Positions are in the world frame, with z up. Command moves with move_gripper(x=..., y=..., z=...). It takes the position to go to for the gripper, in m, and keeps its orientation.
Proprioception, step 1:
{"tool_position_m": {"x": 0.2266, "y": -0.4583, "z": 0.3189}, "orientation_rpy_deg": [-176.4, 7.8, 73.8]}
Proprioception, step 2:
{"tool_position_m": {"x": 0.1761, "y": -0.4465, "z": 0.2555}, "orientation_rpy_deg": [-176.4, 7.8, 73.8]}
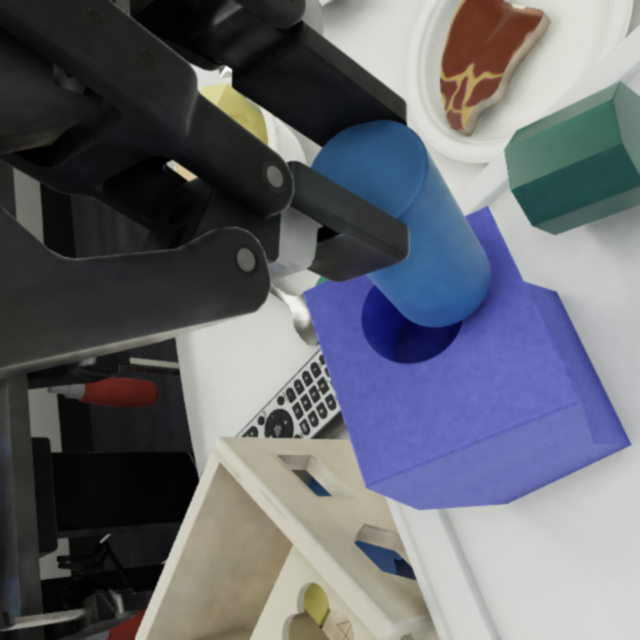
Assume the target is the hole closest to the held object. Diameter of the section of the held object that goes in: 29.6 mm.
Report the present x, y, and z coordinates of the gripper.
{"x": 0.1761, "y": -0.4465, "z": 0.2555}
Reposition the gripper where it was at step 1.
move_gripper(x=0.2266, y=-0.4583, z=0.3189)
